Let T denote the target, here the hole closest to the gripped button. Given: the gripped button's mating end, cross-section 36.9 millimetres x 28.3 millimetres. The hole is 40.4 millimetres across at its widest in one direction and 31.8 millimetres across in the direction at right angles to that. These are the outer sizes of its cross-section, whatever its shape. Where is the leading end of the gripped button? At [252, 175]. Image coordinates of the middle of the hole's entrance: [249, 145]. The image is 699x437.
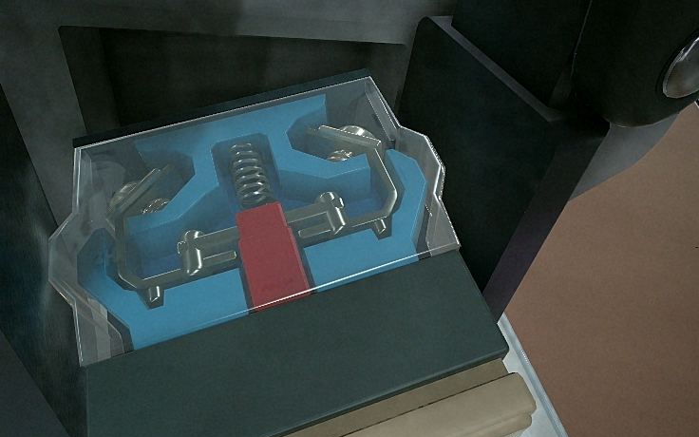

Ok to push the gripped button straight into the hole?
Not yet. Tilt the gripped button's rear end 7° to the left and 10° nearer to the camera, pivoting on its leading end. Roll it 13° clockwise, as seen from its rear end. Then push it straight in.
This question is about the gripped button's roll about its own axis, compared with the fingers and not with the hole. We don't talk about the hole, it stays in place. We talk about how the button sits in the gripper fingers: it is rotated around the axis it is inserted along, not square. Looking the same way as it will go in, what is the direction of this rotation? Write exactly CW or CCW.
CCW
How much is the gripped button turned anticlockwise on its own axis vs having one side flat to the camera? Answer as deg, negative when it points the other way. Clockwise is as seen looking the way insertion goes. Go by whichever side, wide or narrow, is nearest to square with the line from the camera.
2
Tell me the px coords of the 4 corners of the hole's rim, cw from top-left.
[56, 24], [407, 44], [369, 221], [114, 232]
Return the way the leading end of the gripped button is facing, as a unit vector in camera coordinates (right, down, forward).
[-0.33, -0.79, 0.52]
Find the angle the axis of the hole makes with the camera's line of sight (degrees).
35°
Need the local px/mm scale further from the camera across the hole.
5.9
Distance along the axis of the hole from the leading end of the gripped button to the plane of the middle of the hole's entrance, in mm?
6.1 mm
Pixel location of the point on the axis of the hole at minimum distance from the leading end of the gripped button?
[252, 172]
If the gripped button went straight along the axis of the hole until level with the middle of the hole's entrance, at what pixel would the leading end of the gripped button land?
[249, 148]
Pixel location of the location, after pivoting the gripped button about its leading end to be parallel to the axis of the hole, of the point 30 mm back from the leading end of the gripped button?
[272, 380]
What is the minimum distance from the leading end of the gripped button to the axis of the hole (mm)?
0.5 mm
